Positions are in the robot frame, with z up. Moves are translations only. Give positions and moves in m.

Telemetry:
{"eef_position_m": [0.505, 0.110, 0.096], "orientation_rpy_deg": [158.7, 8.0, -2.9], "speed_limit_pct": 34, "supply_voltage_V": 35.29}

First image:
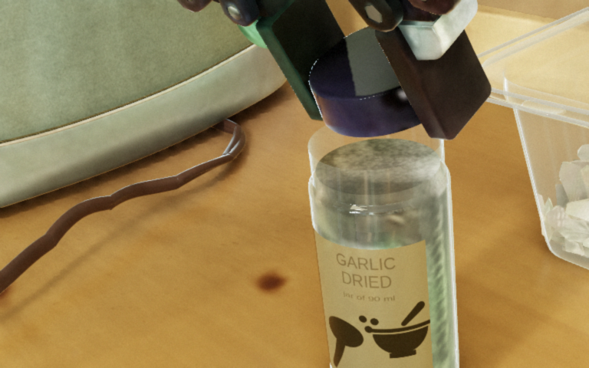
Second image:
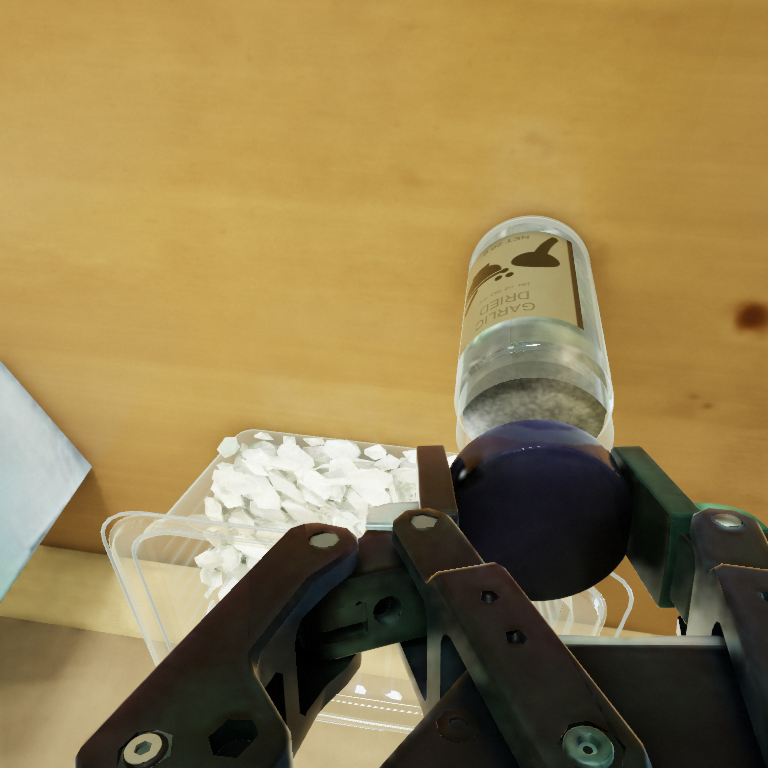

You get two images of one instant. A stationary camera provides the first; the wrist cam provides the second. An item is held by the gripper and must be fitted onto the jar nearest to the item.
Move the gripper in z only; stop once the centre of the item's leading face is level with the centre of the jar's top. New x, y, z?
[0.505, 0.110, 0.077]
